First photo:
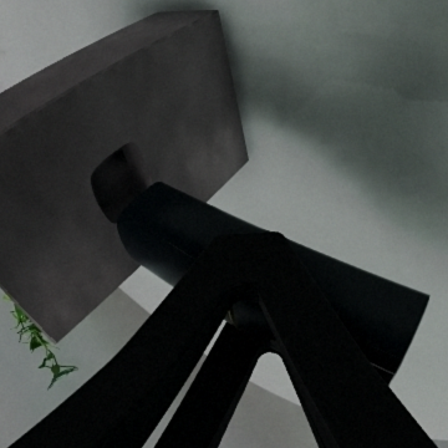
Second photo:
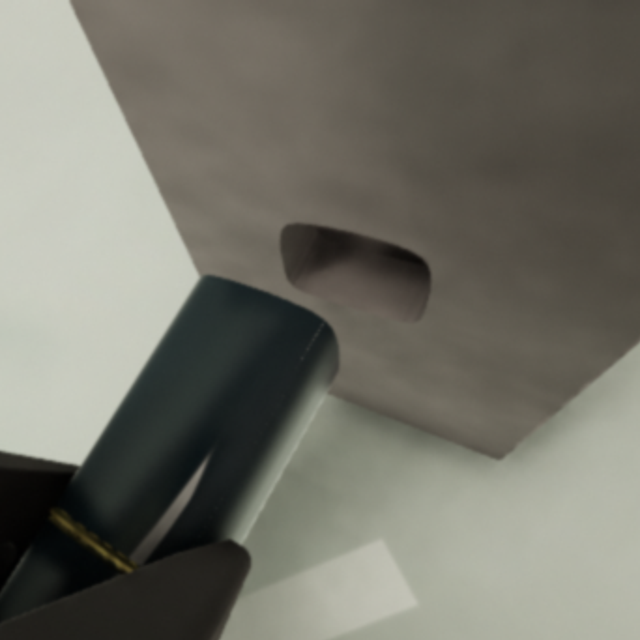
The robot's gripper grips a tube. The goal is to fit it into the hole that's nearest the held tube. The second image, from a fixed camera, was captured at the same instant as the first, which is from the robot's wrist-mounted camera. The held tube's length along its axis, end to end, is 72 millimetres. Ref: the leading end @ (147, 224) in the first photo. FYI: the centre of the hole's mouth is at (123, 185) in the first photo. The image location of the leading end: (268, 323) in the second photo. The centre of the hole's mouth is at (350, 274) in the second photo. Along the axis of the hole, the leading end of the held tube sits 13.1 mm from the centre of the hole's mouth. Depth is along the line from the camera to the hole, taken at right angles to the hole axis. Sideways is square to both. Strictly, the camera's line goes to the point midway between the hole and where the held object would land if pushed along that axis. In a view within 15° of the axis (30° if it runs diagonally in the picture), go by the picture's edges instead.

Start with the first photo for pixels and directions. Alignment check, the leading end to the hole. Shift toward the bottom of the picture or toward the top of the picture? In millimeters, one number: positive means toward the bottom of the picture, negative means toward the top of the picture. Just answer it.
-6.8

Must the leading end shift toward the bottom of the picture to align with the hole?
No

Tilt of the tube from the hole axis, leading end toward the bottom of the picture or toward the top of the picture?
Up
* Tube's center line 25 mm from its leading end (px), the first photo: (216, 263)
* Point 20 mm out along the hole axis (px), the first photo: (169, 206)
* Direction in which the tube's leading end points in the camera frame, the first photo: [-0.76, -0.23, 0.61]
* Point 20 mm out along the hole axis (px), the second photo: (289, 391)
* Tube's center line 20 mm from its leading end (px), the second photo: (196, 444)
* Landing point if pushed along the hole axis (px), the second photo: (310, 246)
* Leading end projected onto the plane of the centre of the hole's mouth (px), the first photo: (119, 208)

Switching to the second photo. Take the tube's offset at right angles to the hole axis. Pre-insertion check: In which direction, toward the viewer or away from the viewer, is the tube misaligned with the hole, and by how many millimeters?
Toward the viewer, 2.5 mm

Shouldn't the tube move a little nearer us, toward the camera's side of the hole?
No
